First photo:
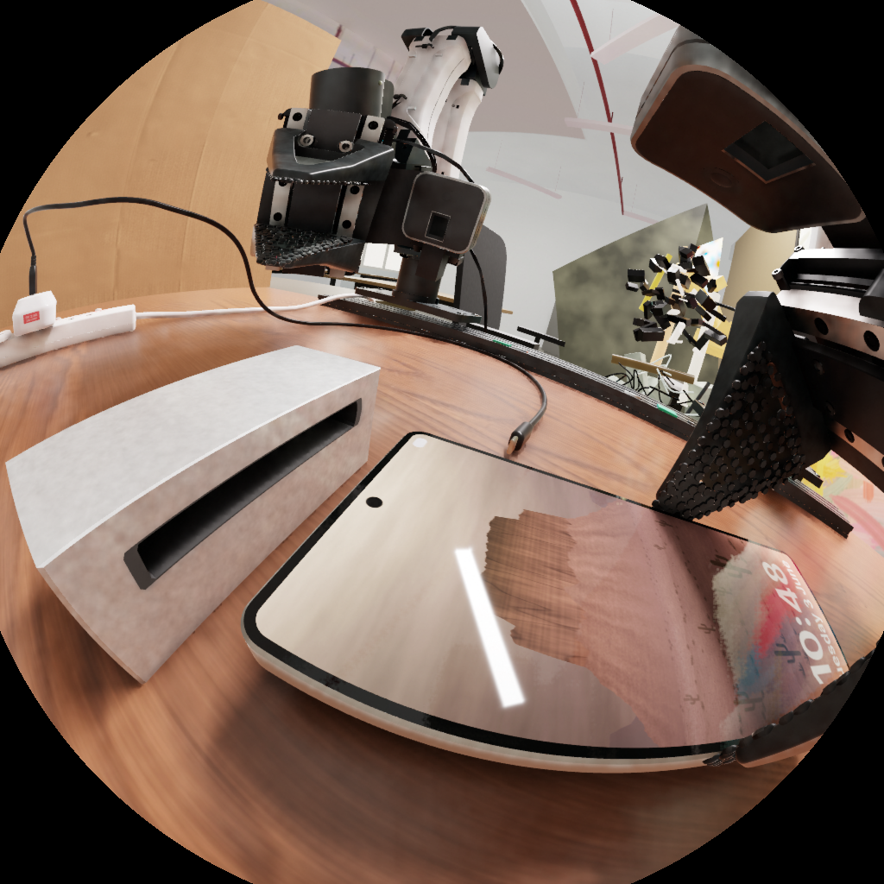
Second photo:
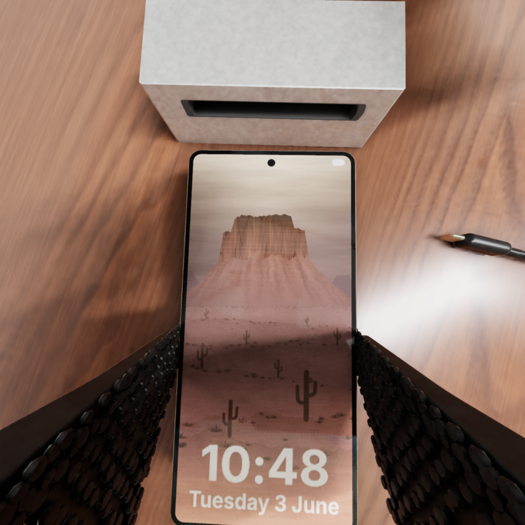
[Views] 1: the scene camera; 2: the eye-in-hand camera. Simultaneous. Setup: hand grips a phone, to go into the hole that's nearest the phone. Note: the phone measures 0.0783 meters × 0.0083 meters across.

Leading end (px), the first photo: (346, 505)
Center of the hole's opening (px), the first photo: (276, 465)
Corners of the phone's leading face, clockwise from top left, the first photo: (408, 428), (404, 452), (244, 640), (231, 615)
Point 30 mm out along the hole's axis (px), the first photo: (386, 515)
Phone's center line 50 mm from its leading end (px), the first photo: (564, 582)
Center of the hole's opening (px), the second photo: (272, 110)
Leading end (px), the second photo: (271, 154)
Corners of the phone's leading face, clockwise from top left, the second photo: (193, 148), (351, 150), (344, 160), (199, 158)
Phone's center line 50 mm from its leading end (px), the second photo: (269, 257)
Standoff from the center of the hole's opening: 20.4 mm
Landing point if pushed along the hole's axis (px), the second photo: (273, 114)
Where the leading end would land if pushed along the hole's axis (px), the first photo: (277, 473)
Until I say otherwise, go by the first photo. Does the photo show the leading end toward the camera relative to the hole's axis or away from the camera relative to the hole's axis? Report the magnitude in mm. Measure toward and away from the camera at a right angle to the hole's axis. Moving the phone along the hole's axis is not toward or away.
Away, 1.8 mm
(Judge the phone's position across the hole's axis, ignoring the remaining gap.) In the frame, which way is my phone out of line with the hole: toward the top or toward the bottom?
bottom
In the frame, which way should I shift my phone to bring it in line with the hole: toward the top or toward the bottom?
top
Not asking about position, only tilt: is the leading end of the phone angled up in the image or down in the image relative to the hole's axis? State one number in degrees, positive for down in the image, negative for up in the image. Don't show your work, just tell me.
0.7
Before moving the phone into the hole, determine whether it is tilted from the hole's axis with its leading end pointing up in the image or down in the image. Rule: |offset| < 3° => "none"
none
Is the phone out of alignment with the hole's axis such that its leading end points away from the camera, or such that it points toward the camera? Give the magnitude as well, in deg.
Toward, 0.4°
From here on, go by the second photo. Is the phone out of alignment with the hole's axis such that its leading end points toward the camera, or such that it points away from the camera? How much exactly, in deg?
Away, 0.2°
